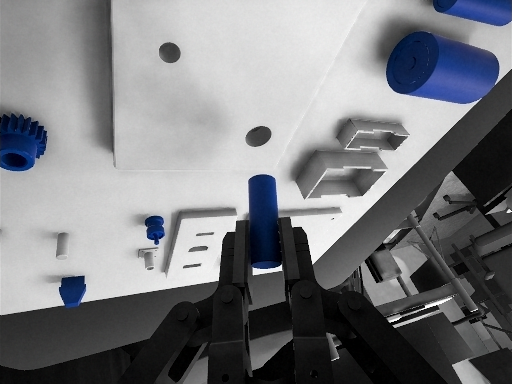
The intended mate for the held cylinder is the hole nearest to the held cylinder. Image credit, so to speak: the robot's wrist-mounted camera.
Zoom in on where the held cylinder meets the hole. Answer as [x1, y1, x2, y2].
[150, 90, 360, 300]
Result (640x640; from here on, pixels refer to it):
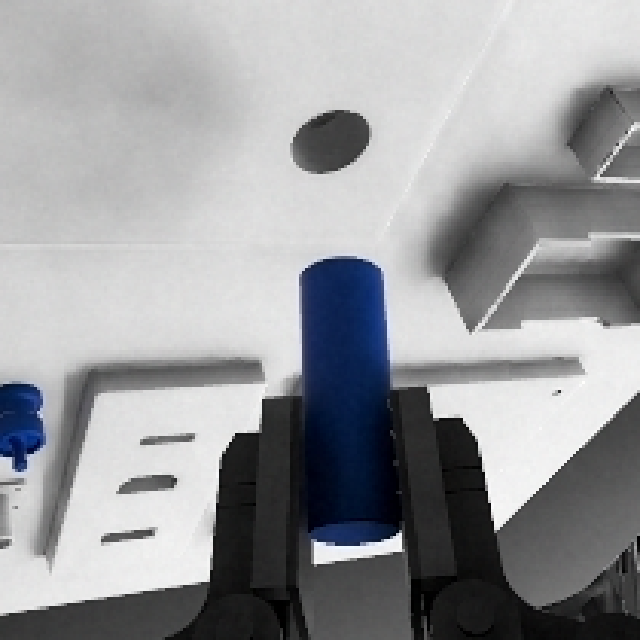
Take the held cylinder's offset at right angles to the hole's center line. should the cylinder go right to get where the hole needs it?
yes
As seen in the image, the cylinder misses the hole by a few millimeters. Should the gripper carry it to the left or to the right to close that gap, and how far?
To the right, 8.0 mm
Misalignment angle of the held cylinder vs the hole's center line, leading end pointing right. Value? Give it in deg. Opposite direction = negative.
16
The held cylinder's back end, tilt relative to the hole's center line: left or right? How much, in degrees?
Left, 16 degrees
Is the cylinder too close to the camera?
No.
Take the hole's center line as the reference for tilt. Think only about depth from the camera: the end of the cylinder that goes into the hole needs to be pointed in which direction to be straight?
Away from the camera
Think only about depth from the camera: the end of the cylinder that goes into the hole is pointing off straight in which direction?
Toward the camera
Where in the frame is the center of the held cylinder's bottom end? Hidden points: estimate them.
[340, 277]
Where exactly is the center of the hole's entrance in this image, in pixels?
[330, 143]
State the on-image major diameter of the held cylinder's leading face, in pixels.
84 px
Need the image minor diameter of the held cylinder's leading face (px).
42 px
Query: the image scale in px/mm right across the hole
4.9
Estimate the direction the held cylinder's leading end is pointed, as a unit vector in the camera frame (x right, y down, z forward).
[-0.04, -0.88, 0.47]
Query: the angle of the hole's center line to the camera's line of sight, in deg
47 degrees
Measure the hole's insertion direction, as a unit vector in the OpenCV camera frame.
[-0.29, -0.78, 0.55]
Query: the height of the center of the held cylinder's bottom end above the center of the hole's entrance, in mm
28.2 mm
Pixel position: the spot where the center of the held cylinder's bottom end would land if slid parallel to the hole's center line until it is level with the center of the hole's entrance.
[300, 173]
